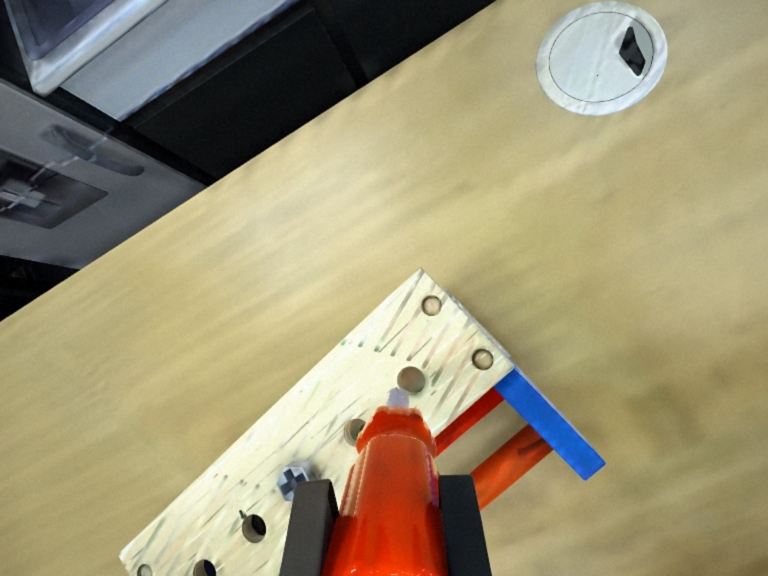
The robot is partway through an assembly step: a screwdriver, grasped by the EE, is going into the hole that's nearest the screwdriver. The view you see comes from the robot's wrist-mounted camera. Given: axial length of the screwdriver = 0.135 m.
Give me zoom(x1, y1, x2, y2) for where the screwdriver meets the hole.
zoom(350, 330, 450, 430)
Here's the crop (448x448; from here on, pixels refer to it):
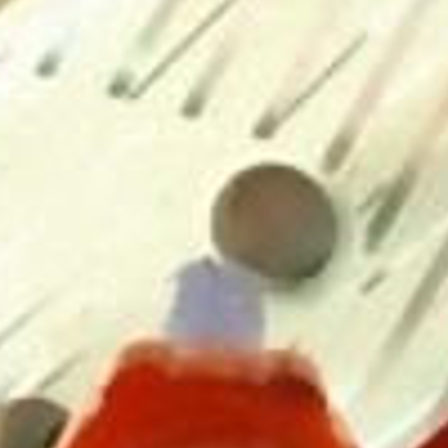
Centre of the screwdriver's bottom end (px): (214, 277)
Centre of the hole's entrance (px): (271, 226)
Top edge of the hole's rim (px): (271, 162)
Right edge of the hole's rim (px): (334, 228)
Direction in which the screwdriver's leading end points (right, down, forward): [0.04, -0.05, 1.00]
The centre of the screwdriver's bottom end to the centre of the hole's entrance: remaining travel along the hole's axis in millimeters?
Hard to tell from nearly end-on: roughly 19 to 43 mm. A look from the side would settle it.
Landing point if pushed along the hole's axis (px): (267, 249)
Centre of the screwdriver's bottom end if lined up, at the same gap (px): (219, 251)
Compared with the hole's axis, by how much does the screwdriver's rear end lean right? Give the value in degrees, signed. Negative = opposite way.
13
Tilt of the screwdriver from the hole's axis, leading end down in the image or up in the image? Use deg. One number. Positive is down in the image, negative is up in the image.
-10
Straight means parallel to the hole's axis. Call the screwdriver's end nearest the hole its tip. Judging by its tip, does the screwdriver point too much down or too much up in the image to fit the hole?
up
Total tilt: 16 degrees
